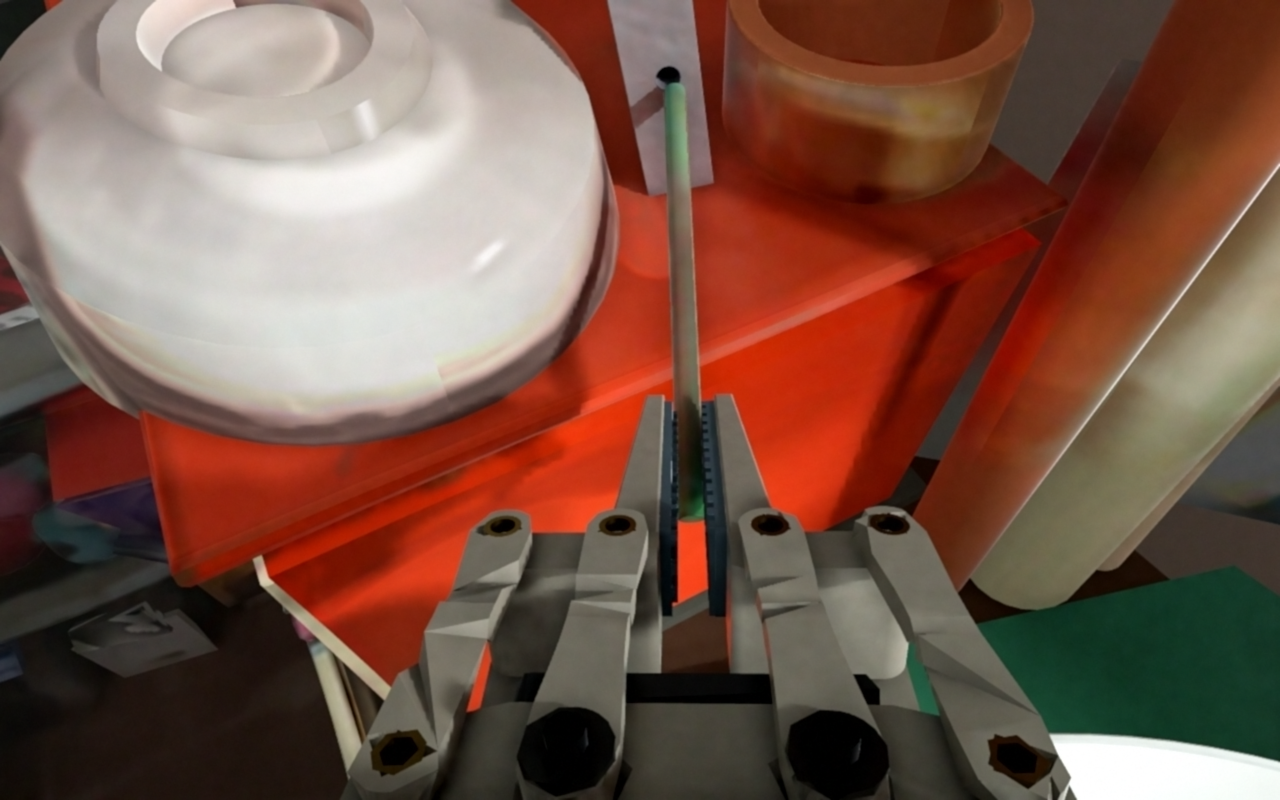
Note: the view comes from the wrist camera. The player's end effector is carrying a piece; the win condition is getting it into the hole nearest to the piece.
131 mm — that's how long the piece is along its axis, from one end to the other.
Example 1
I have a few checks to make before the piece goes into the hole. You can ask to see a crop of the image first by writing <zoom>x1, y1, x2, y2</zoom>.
<zoom>610, 20, 740, 150</zoom>
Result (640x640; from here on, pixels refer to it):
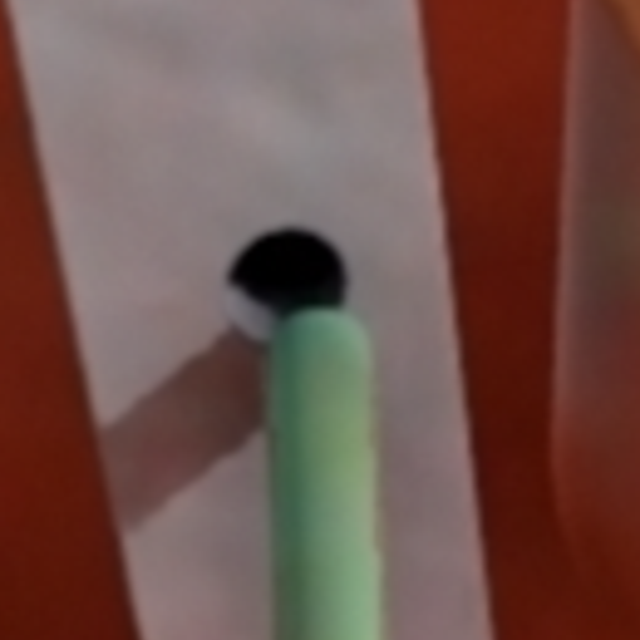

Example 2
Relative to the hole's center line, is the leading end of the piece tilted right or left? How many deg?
Right, 8°

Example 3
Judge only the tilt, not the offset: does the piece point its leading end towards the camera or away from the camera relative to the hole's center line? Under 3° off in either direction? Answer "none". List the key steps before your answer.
Leading end at (317, 349)
20 mm back along its center line: (328, 610)
If it were straight, that would be at (365, 554)
The difference has a component of 51.0 px away from the camera
At about 14.21 px/mm, that's 51.0 / 14.21 = 3.6 mm
Its rear end leans asin(3.6 / 20) = 10° that way, so its leading end points towards the camera
Answer: Towards

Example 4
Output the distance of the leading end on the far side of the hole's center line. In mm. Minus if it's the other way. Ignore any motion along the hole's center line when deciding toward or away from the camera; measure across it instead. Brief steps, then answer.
Leading end at (317, 349), hole at (286, 287)
Gap along the axis ≈ 2.0 mm
Pushed straight in, it lands at (313, 329)
Its miss has a component of 48.1 px away from the camera
Scale that way ≈ 14.63 px/mm
Offset = 48.1 / 14.63 = 3.3 mm
Answer: 3.3

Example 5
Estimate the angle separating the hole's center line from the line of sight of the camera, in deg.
34°
